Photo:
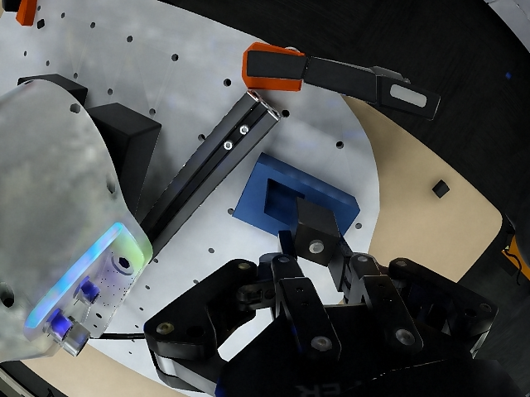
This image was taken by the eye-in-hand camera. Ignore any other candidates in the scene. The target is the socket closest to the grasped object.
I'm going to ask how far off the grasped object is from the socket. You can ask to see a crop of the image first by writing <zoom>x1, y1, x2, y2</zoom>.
<zoom>240, 130, 380, 270</zoom>
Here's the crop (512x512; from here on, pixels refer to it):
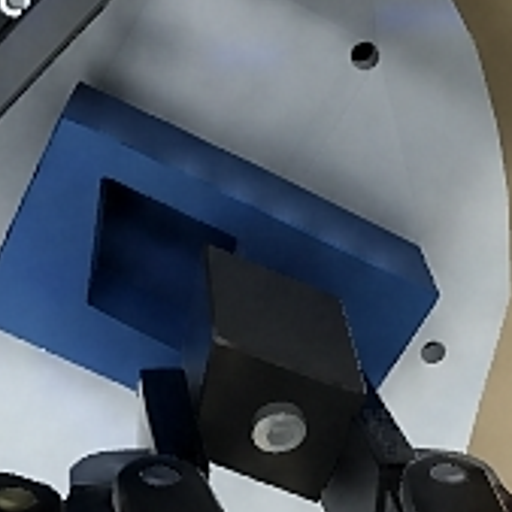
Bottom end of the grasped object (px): (255, 327)
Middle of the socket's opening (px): (160, 276)
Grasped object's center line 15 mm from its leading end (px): (264, 386)
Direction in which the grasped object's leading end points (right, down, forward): [0.03, -0.56, 0.83]
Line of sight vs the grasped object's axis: 38.8°
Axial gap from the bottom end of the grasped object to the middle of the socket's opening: 4.3 mm
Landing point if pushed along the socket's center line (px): (254, 315)
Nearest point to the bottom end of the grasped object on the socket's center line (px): (159, 287)
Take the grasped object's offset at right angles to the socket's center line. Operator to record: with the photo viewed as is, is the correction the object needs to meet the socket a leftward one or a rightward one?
Leftward
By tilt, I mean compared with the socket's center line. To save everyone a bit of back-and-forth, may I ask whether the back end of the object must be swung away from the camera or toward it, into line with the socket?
Toward
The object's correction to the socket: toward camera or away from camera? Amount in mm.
Toward camera, 7.0 mm.
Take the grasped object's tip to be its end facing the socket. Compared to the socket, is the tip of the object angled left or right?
Left.
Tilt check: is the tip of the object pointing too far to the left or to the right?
left
